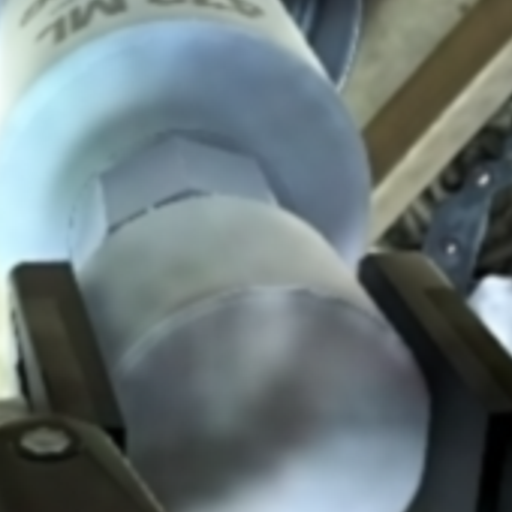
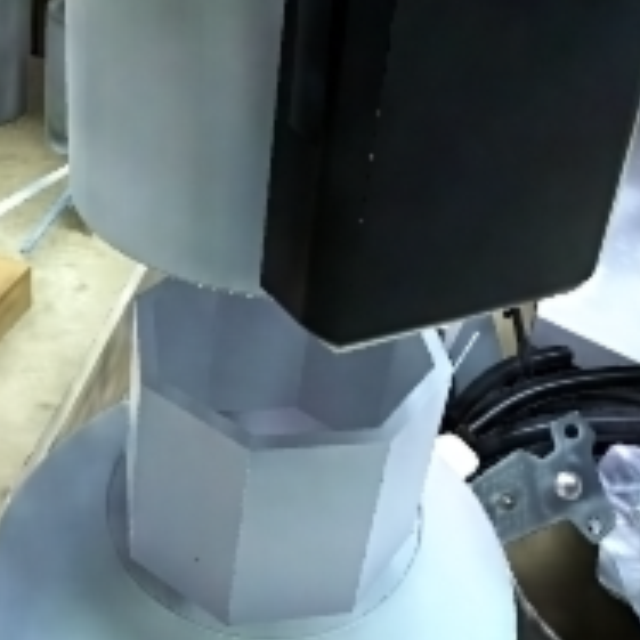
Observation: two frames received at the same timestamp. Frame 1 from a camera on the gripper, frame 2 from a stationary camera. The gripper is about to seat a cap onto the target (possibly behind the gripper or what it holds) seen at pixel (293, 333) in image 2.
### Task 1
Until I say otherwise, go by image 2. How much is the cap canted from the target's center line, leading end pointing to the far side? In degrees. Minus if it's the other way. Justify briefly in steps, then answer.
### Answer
If it were straight, the cap would be seen about 59° from end-on
It's seen about 64° from end-on
Its rear end leans 64 - 59 = 5° to the far side, so its leading end points to the near side
=> -5

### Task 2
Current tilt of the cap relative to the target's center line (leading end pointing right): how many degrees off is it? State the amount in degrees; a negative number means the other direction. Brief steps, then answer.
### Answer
Leading end at (296, 183)
10 mm back along its center line: (307, 55)
If it were straight, that would be at (314, 60)
The difference has a component of 8.2 px left
At about 14.42 px/mm, that's 8.2 / 14.42 = 0.6 mm
Its rear end leans asin(0.6 / 10) = 3° that way, so its leading end points right
=> +3

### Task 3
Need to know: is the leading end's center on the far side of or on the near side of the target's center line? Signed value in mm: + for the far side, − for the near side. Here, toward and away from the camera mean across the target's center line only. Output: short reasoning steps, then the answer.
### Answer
Image 2: leading end at (296, 183), target at (293, 333)
Image 1: leading end at (205, 336), target at (195, 297)
Let g be the gap along the axis, d the offset away from image 2's camera, and s the offset to the right in image 2
s ≈ -1.5 mm
In image 2 it looks 10.8 mm out along the axis: 0.77 g + 0.63 d + 0.01 s = 10.8
In image 1 it looks 0.1 mm across the axis (right is positive): 0.69 d - 0.72 s = 0.1
Solving: g = 15.2 mm, d = -1.4 mm
=> -1.4

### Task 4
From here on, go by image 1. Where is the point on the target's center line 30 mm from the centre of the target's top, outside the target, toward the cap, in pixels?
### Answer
(224, 416)

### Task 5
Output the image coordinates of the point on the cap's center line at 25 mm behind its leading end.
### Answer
(260, 446)

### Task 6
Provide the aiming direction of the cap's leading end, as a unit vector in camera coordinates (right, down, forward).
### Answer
[0.00, -0.37, 0.93]

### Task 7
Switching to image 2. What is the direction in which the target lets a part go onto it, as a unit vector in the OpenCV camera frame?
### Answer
[-0.15, 0.86, 0.48]

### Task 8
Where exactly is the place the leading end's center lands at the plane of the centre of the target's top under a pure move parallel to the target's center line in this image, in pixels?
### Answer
(273, 341)

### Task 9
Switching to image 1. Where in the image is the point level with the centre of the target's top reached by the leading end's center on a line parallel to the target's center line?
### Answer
(192, 281)
